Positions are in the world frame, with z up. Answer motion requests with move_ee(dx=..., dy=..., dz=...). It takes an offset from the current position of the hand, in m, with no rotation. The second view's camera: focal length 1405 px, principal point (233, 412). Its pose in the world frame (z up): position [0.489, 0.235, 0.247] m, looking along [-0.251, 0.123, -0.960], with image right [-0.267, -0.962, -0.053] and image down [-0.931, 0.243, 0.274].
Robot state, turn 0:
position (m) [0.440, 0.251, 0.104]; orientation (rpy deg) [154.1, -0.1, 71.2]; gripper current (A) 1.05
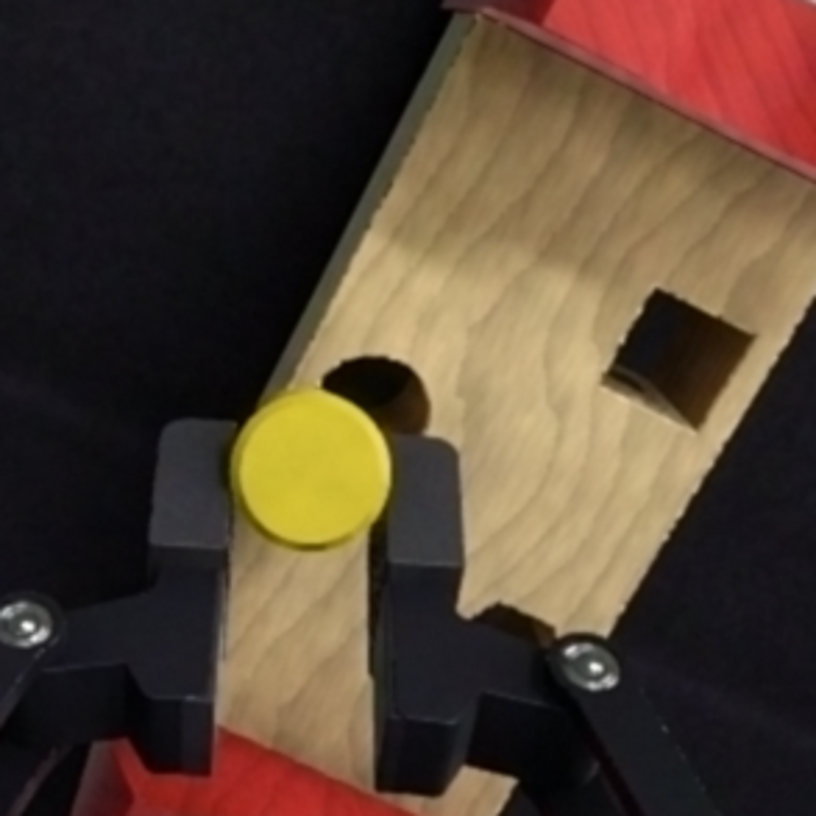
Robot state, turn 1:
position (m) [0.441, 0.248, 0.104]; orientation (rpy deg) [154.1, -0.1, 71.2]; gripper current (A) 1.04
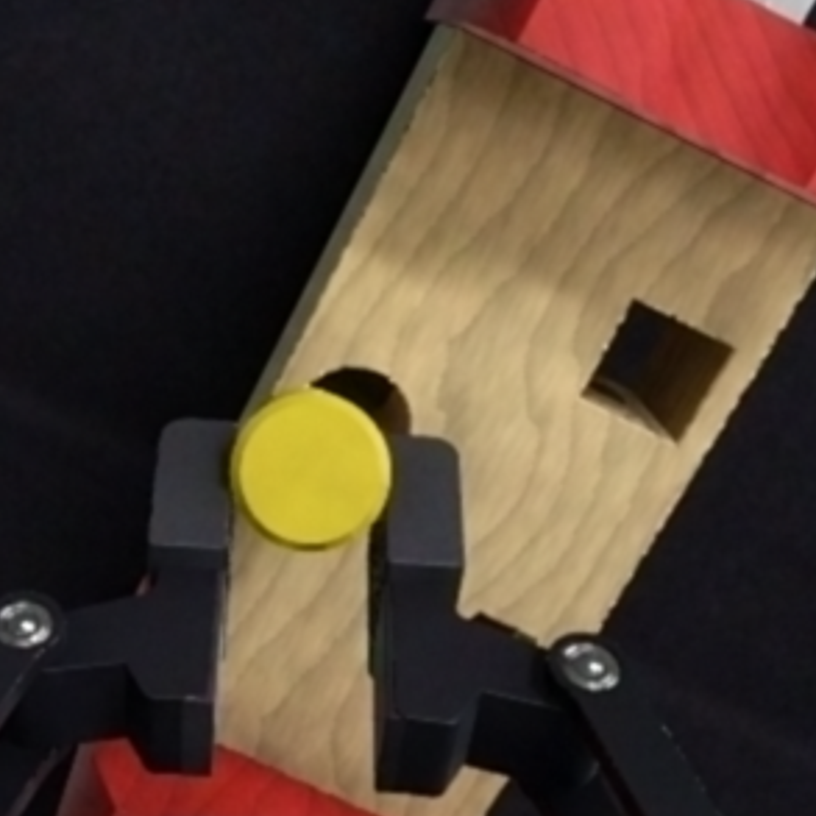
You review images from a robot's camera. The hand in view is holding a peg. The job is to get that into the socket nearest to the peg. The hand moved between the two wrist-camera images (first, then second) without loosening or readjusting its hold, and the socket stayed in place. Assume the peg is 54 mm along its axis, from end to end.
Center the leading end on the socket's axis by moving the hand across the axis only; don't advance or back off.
move_ee(dx=-0.001, dy=-0.007, dz=0.000)

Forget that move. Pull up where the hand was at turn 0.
[0.440, 0.251, 0.104]

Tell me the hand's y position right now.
0.248

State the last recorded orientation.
[154.1, -0.1, 71.2]
